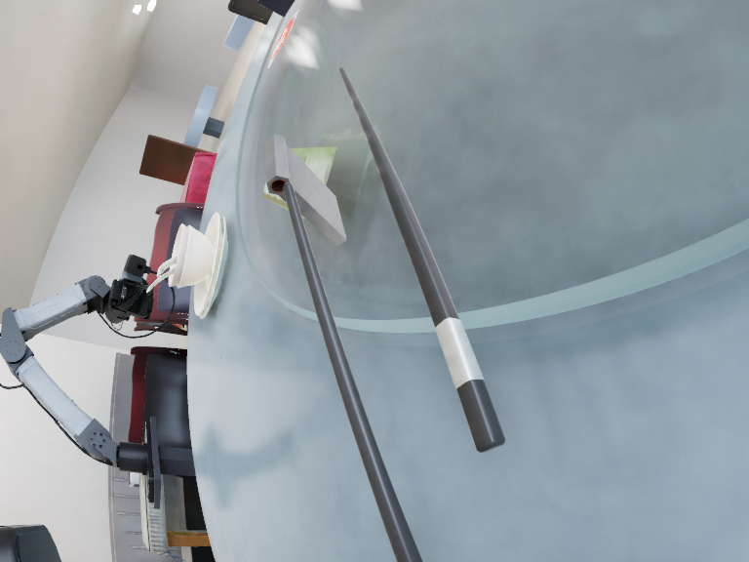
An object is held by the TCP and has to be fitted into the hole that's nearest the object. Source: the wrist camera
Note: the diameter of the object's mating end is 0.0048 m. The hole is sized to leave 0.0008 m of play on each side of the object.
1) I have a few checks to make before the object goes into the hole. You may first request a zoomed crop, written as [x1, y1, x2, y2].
[240, 150, 340, 250]
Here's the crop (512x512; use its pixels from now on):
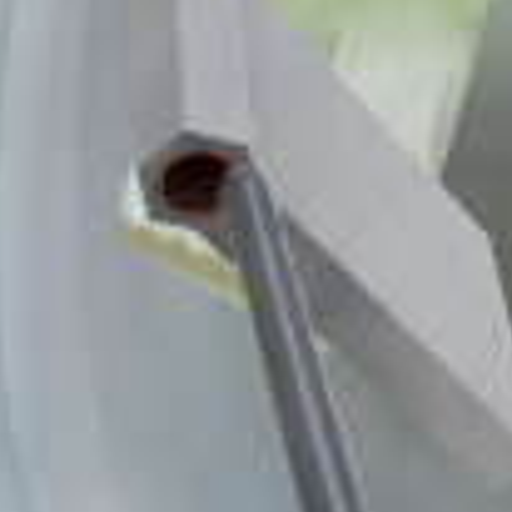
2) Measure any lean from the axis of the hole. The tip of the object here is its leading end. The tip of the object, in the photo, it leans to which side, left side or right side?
left
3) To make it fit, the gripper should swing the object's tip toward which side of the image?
Right
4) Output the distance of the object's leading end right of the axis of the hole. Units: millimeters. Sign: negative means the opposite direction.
3.8
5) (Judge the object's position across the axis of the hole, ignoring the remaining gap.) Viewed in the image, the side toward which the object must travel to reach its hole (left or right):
Left
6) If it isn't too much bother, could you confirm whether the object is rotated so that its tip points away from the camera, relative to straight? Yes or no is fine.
No
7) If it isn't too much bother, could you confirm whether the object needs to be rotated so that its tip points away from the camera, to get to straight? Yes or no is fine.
Yes
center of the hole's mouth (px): (198, 183)
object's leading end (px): (241, 178)
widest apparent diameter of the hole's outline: 74 px
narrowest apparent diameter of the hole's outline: 59 px
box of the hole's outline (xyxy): [161, 153, 235, 213]
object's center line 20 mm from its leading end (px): (288, 352)
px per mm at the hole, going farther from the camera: 9.2
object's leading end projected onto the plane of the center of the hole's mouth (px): (240, 170)
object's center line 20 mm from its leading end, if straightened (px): (257, 327)
